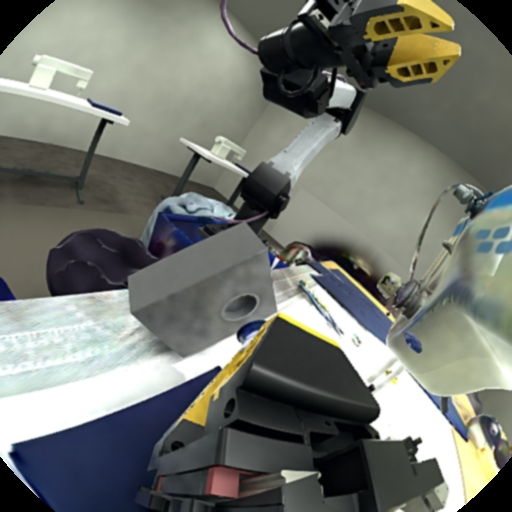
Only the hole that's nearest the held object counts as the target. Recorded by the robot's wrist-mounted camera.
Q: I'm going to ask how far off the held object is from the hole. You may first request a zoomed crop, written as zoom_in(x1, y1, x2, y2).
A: zoom_in(190, 260, 290, 360)
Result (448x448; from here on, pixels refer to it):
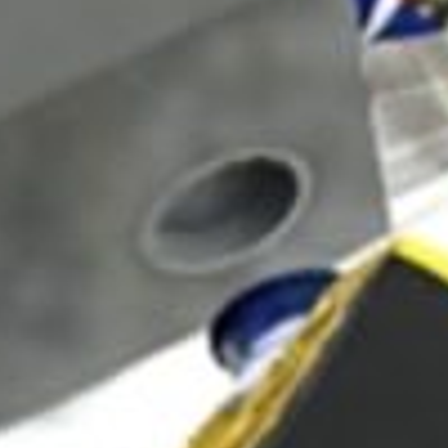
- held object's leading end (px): [288, 322]
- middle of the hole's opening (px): [227, 214]
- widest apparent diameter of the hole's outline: 159 px
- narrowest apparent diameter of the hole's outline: 86 px
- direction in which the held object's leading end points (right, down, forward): [-0.31, -0.56, 0.77]
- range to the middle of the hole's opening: 15.1 cm
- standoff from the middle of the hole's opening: 23.5 mm
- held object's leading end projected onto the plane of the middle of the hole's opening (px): [216, 194]
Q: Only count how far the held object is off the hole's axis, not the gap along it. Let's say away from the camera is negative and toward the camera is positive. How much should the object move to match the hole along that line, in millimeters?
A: -6.0 mm
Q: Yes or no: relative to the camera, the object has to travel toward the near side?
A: No
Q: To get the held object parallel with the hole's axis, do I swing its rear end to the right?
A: yes
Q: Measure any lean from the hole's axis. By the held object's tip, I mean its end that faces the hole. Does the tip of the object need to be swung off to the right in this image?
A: No.
